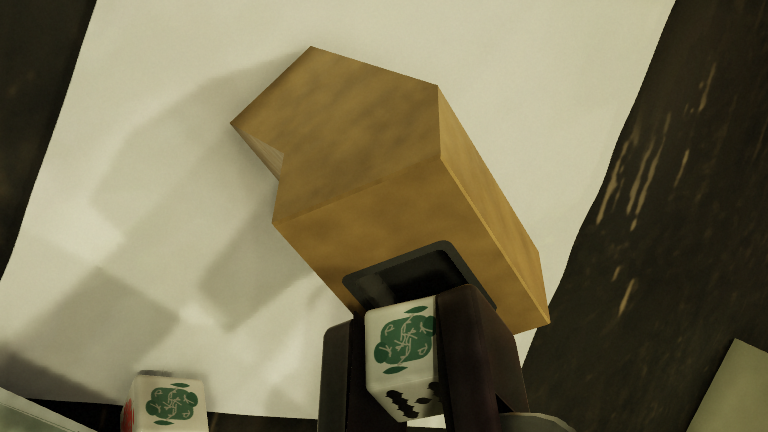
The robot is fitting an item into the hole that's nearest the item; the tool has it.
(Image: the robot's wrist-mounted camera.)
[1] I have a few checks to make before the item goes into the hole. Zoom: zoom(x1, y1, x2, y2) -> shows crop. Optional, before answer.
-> zoom(260, 130, 560, 430)
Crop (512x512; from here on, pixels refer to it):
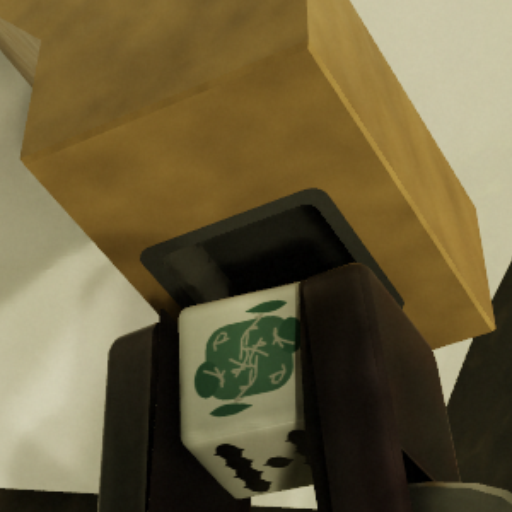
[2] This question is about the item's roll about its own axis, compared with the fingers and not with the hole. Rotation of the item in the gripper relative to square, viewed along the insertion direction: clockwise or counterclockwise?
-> Clockwise
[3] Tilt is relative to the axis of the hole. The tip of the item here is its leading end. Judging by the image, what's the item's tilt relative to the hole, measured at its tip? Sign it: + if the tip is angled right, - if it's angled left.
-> -3.1°
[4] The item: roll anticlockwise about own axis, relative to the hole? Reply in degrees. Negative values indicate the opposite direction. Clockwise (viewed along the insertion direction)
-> -8.7
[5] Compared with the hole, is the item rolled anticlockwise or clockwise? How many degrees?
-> clockwise, 8.7 degrees
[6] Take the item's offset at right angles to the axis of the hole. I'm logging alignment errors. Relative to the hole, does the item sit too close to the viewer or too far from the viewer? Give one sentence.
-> It sits too close to the viewer.
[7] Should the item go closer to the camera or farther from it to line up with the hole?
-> Farther
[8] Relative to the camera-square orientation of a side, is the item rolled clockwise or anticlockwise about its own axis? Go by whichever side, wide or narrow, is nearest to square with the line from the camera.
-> anticlockwise
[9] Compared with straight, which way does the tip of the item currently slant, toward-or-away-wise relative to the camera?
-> Toward the camera
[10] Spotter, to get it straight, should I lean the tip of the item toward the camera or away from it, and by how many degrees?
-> Away from the camera, 9.0°
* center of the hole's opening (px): (273, 281)
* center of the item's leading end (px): (270, 324)
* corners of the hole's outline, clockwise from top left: (156, 257), (312, 200), (387, 305), (239, 353)
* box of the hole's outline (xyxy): [156, 200, 387, 353]
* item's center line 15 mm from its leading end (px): (279, 451)
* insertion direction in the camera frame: [0.02, -0.68, 0.73]
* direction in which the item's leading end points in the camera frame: [-0.04, -0.79, 0.61]
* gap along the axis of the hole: 8.0 mm
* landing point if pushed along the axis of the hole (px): (269, 269)
